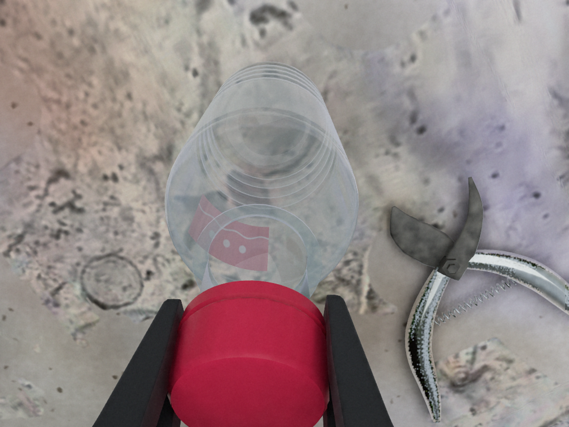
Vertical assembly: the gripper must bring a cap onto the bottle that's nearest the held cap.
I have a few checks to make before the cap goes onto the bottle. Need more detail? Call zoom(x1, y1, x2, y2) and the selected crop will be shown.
zoom(140, 197, 370, 427)
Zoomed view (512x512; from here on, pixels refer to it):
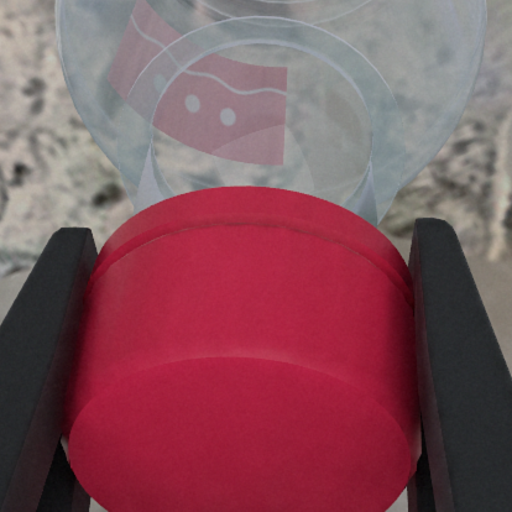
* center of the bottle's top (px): (255, 226)
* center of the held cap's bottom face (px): (252, 300)
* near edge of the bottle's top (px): (263, 115)
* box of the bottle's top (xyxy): [133, 117, 377, 328]
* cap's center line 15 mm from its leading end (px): (242, 435)
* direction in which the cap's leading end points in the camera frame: [0.02, -0.62, 0.79]
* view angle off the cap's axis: 51 degrees
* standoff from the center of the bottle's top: 7 mm
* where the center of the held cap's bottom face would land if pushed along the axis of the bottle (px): (256, 260)

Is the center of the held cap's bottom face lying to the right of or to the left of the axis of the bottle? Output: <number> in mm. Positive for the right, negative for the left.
0

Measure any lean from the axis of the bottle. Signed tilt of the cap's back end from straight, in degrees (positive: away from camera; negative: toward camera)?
+16°

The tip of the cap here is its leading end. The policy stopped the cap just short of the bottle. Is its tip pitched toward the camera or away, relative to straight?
Its tip is pitched toward the camera.

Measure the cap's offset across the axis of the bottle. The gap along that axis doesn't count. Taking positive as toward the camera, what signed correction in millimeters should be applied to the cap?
+4 mm

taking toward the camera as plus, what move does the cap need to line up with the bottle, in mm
+4 mm
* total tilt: 16 degrees
